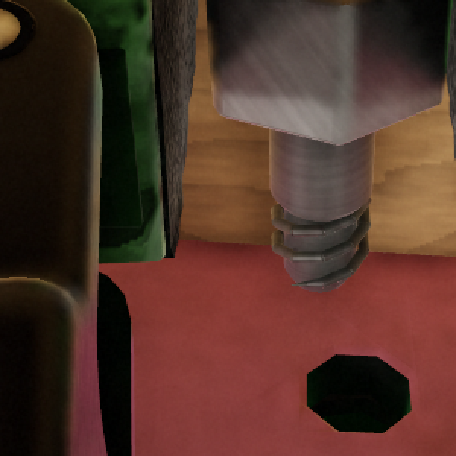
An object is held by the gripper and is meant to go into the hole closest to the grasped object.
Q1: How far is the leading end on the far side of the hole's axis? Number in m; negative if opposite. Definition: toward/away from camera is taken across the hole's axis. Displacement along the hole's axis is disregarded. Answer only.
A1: -0.0004

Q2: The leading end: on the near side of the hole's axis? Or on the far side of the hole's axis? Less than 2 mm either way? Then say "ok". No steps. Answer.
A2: ok

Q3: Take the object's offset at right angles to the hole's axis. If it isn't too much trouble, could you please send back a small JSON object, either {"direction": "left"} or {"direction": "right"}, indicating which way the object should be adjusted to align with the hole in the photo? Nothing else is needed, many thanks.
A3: {"direction": "right"}

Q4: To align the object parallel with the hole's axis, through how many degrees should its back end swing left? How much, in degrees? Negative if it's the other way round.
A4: -5

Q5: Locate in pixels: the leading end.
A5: (319, 277)

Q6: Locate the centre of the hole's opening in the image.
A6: (359, 387)

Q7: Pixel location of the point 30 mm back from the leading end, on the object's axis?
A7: (325, 12)

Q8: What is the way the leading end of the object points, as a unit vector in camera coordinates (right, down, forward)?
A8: [-0.06, 0.82, 0.57]

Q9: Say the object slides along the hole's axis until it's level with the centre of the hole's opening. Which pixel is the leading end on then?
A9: (305, 382)
